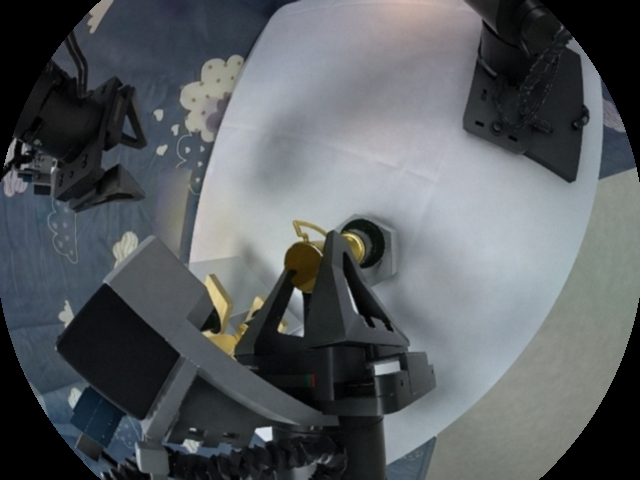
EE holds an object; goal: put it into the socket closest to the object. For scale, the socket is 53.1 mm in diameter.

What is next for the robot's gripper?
Swing the object's tail end 4 degrees toward the top of the picture, pivoting on its leading end. Shift the object 9.0 mm toward the bottom of the picture and 10.2 mm away from the viewer. Then guide it straight in.
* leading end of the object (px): [361, 243]
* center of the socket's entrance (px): [356, 254]
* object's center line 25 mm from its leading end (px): [351, 248]
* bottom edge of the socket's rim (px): [363, 280]
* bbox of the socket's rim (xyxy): [333, 228, 382, 280]
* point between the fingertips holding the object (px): [317, 245]
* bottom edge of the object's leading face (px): [368, 267]
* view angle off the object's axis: 22 degrees
